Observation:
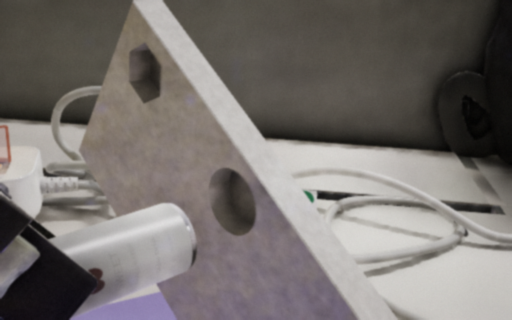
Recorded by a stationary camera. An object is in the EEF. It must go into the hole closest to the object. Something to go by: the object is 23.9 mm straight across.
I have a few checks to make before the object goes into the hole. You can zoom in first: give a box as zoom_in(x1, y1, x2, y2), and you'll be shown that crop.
zoom_in(30, 30, 290, 290)
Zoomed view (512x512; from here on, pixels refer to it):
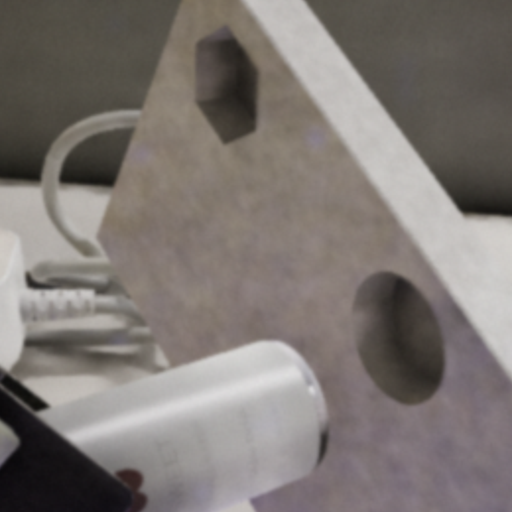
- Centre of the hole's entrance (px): (396, 338)
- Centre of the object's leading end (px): (294, 404)
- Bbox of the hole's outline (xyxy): [351, 271, 444, 404]
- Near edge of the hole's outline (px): (438, 322)
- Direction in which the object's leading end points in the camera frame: [0.76, -0.22, 0.61]
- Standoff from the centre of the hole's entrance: 21.7 mm
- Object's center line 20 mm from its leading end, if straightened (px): (192, 442)
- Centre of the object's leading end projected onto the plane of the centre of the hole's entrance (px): (389, 367)
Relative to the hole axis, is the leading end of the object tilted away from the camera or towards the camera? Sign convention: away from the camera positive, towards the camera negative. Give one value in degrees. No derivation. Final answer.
-4
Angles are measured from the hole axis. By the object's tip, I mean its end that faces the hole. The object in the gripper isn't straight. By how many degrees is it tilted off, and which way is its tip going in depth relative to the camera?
4°, tip toward the camera
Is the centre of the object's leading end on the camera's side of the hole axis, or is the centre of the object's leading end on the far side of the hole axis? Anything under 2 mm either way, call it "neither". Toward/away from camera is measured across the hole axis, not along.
Far side
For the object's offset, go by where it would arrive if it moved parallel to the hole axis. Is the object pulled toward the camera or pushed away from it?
pushed
